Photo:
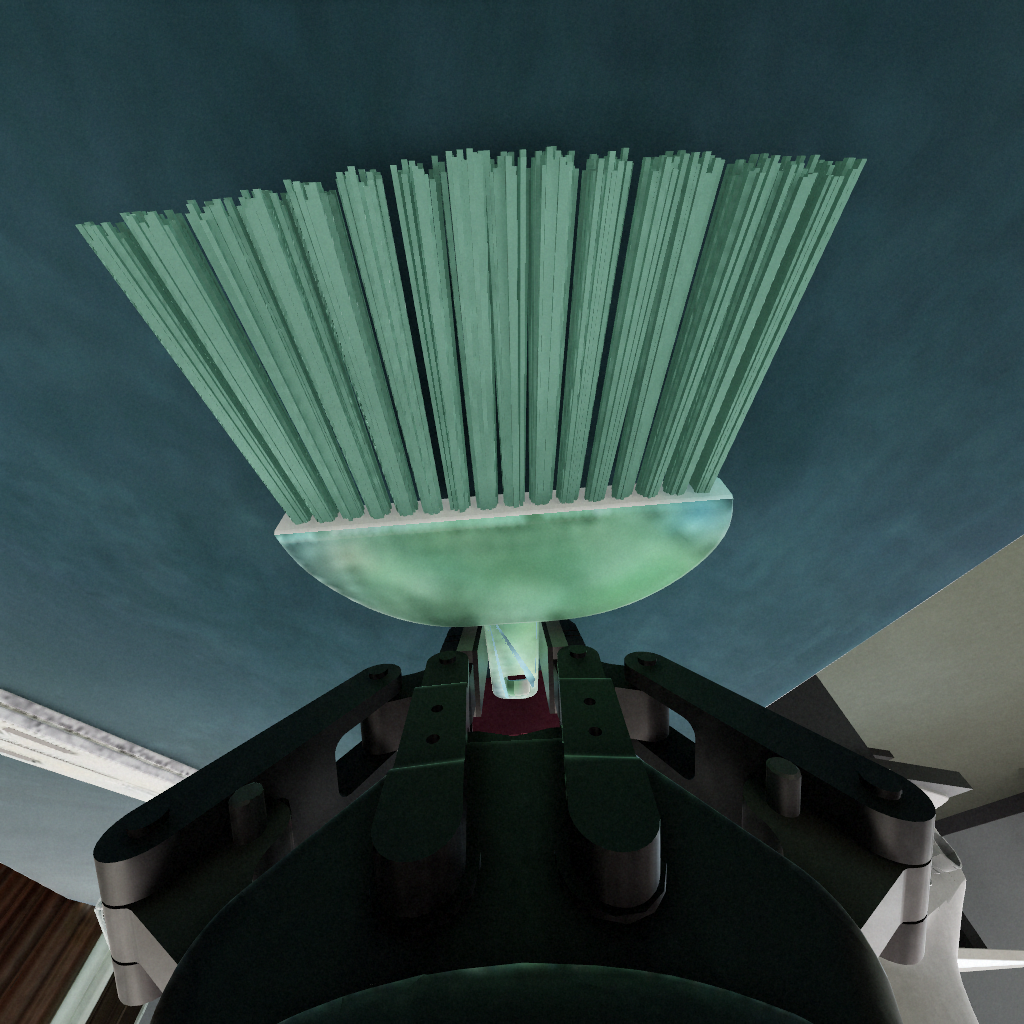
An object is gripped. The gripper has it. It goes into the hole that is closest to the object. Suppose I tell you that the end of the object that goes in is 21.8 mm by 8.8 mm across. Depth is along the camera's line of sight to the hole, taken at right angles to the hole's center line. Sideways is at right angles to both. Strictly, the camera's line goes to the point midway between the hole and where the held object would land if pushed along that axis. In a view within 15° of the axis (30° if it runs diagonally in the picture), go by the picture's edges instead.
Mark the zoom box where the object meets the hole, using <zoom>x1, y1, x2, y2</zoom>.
<zoom>350, 570, 630, 850</zoom>
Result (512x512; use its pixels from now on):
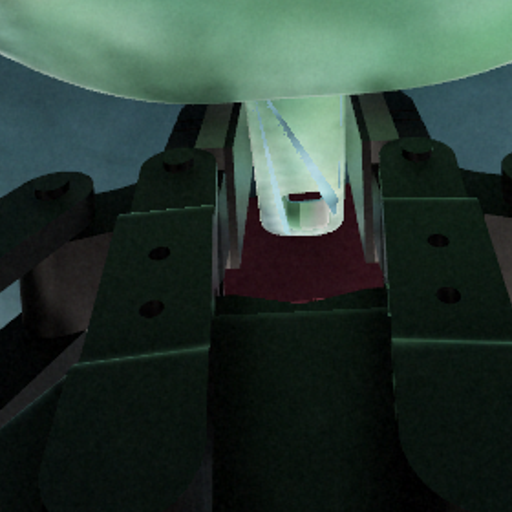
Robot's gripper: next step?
Swing the object's tail end 7 degrees left and 11 degrees to the far side, pivoting on its leading end. Shift the object 17.0 mm left and 4.9 mm to the near side. Then slide it straight in.
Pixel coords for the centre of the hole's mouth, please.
[286, 327]
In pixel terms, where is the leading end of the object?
[303, 220]
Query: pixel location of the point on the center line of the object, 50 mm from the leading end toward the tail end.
[299, 128]
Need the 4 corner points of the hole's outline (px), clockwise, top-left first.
[244, 307], [330, 297], [333, 348], [241, 359]
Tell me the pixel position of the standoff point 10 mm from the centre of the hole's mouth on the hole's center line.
[278, 312]
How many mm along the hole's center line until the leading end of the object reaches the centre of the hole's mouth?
35.5 mm
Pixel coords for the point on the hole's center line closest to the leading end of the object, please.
[255, 271]
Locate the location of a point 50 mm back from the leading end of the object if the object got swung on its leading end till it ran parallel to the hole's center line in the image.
[257, 111]
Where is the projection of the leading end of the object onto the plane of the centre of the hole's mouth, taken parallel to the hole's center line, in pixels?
[329, 280]
